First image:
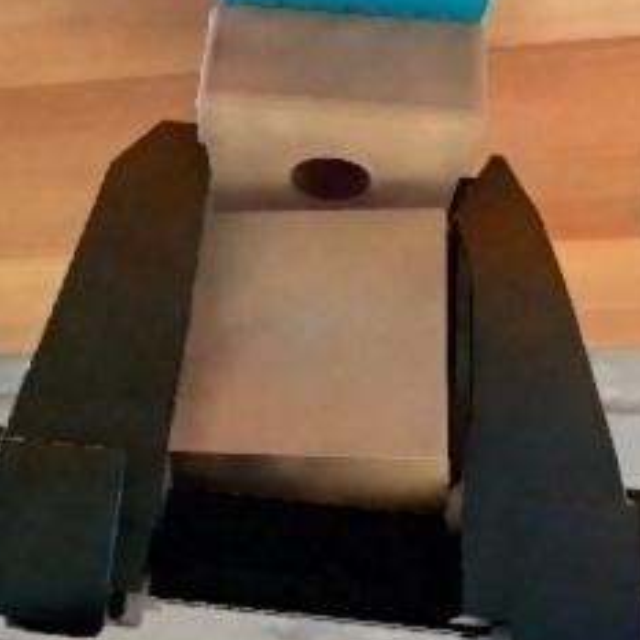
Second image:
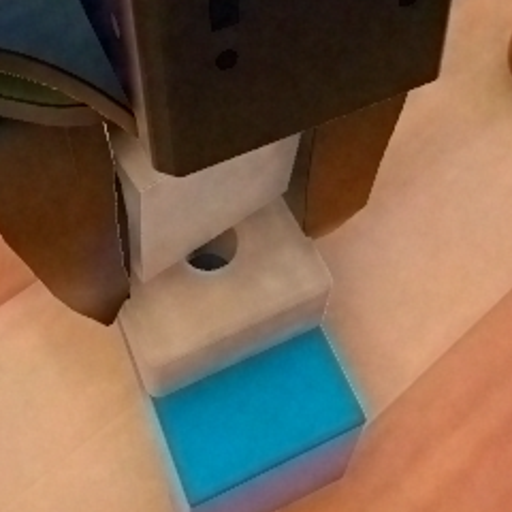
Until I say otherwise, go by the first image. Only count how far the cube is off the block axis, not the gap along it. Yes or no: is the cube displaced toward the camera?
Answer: No
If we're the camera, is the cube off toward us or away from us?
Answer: away from us
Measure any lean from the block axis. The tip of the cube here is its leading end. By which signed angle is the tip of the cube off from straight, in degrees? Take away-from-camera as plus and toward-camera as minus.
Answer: +4°
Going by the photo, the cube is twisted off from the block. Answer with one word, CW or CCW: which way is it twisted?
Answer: CCW
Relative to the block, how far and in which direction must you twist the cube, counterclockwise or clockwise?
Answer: Twist it 11° clockwise.
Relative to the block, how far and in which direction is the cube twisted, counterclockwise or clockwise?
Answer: It's twisted 11° counterclockwise.
